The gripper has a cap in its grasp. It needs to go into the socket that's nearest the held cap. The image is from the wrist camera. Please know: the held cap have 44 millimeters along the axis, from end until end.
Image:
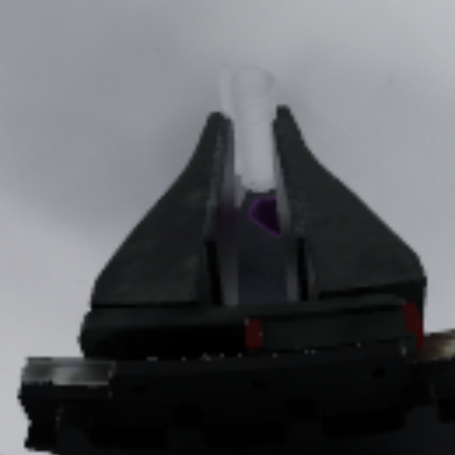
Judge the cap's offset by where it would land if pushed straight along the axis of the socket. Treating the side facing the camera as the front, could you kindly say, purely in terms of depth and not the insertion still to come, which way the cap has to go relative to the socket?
Toward the front
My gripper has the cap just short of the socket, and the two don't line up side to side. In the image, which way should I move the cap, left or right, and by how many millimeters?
Right, 7.3 mm
